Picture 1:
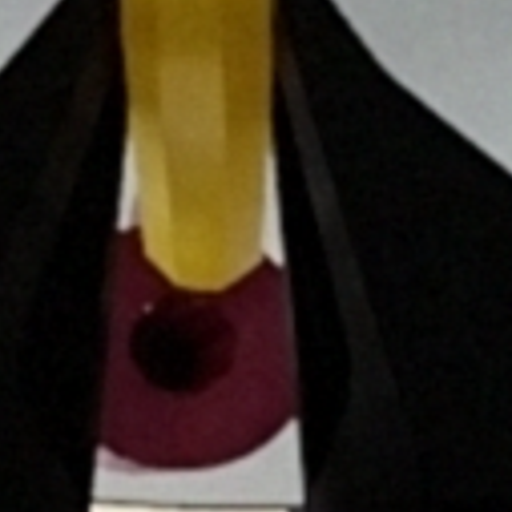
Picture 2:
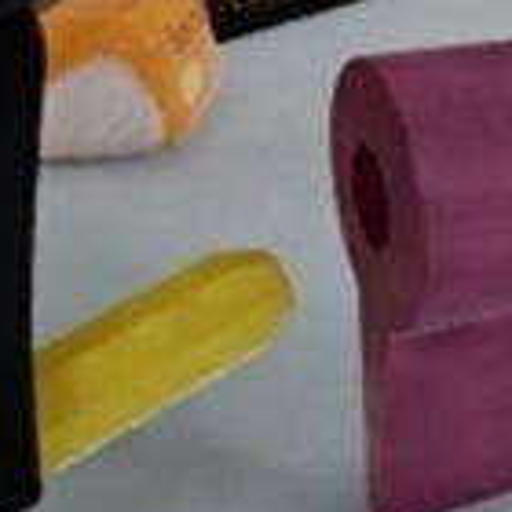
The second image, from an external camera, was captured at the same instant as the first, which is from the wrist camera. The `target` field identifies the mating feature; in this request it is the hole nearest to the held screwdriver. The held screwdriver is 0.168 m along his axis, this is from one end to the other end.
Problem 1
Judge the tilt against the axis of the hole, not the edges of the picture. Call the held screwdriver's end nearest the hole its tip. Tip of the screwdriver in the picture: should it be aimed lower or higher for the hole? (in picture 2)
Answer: lower
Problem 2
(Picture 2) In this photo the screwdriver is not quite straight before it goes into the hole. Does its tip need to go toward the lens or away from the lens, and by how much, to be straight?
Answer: Toward the lens, 8.4°
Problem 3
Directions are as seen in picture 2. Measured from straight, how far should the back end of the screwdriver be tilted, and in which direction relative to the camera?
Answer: 8.4°, away from the camera
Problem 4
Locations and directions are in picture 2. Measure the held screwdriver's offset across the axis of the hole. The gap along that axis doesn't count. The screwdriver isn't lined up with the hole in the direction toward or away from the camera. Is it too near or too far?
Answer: Too far
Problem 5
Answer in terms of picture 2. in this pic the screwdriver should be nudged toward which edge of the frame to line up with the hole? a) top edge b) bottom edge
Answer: a
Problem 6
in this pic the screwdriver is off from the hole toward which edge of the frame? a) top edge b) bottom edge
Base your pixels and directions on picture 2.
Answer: b
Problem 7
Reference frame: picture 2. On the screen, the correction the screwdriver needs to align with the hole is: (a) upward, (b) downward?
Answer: (a) upward
